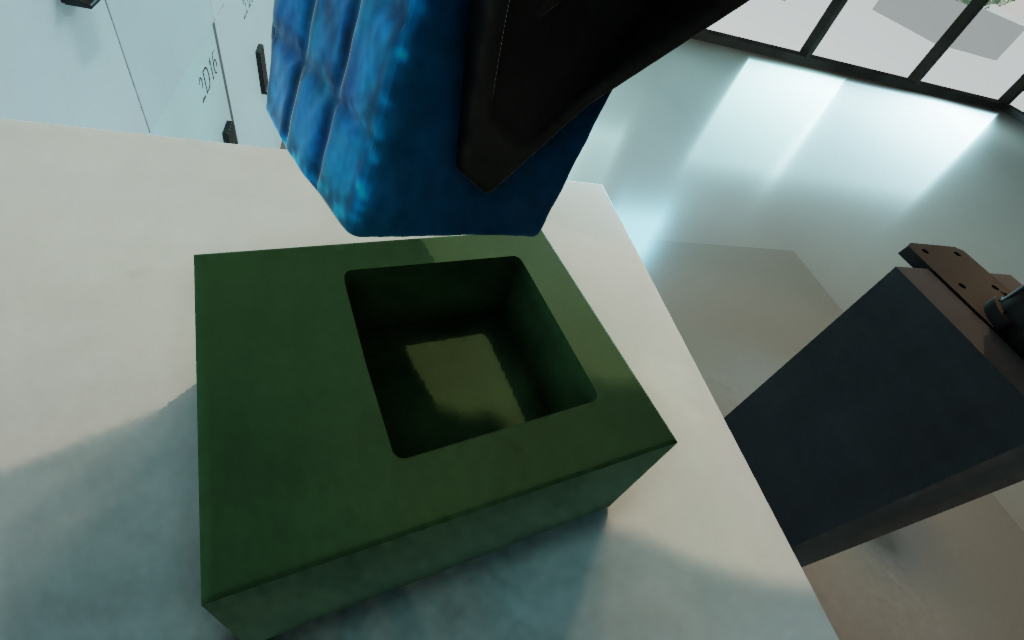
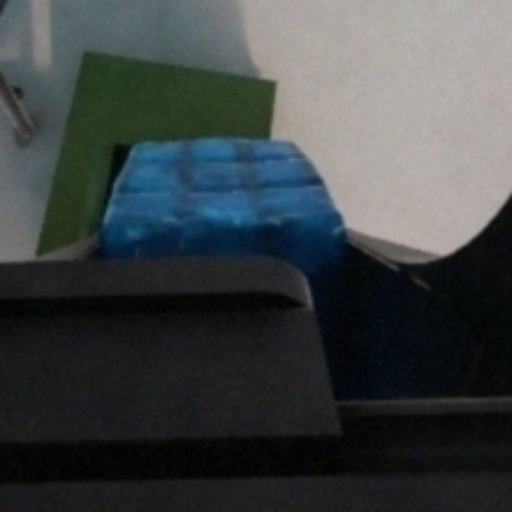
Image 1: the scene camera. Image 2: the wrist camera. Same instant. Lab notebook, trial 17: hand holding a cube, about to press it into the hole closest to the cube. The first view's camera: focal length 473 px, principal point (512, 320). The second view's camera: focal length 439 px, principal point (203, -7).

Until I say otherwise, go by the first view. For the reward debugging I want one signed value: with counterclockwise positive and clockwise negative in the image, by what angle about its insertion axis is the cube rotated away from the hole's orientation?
10°

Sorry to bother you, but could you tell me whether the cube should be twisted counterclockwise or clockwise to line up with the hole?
Clockwise

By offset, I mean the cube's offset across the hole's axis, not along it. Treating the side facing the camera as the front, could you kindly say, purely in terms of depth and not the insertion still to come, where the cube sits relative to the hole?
Behind it

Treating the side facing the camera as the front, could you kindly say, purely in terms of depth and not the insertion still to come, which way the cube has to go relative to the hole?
Toward the front

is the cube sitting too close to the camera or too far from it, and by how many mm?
too far from the camera, 20.6 mm

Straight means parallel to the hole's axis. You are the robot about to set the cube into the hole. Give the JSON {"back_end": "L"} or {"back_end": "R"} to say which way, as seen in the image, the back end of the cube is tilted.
{"back_end": "R"}

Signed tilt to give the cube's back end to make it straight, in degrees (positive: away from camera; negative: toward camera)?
-13°

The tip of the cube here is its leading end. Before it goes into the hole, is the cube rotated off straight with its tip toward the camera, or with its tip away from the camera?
It's rotated with its tip toward the camera.

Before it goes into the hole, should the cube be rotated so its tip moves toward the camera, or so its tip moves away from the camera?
It should be rotated so its tip moves away from the camera.

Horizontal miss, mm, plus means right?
-25.6 mm
